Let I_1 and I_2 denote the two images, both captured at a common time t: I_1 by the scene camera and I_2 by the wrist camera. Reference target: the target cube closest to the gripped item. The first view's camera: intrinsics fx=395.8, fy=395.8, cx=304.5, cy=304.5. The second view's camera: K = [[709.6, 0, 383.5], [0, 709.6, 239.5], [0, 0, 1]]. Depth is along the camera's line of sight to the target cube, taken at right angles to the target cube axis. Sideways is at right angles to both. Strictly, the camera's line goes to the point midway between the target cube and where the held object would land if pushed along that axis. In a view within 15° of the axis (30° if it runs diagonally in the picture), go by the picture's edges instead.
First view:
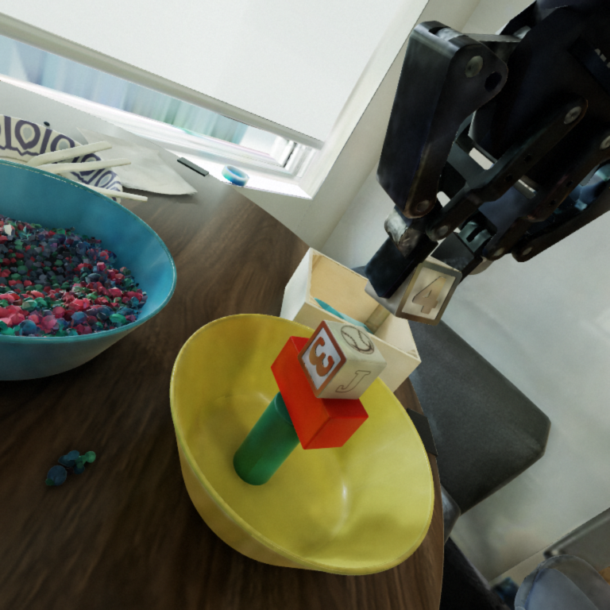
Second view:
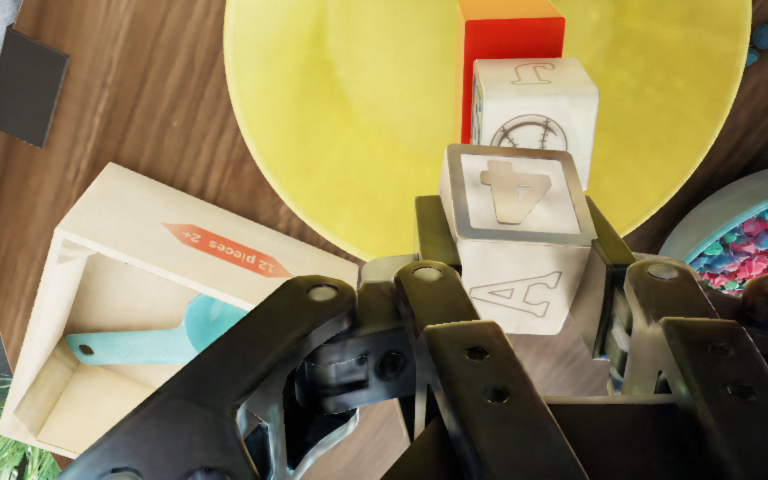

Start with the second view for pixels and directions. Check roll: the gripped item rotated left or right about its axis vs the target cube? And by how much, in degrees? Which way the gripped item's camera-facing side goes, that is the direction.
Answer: 7° right
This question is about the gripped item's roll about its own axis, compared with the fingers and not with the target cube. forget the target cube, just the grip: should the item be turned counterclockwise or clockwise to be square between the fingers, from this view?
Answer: counterclockwise
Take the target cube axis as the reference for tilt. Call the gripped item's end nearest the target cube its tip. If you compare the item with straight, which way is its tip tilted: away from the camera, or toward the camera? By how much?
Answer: Toward the camera, 14 degrees
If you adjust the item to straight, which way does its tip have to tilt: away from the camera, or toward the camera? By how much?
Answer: Away from the camera, 14 degrees
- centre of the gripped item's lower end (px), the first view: [398, 308]
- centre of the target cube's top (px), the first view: [356, 341]
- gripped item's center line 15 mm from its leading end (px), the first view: [411, 283]
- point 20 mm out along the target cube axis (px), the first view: [377, 313]
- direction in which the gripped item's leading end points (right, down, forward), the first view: [-0.36, 0.88, 0.30]
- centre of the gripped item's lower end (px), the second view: [495, 194]
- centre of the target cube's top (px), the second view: [537, 145]
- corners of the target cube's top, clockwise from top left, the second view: [482, 93], [601, 91], [587, 193], [477, 194]
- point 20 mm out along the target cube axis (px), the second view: [549, 178]
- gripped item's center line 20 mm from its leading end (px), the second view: [507, 255]
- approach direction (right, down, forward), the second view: [0.03, -0.52, 0.85]
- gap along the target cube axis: 25 mm
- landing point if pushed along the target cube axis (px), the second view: [485, 153]
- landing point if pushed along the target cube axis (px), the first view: [372, 341]
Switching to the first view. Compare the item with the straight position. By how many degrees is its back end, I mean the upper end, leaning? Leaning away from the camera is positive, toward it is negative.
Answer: +7°
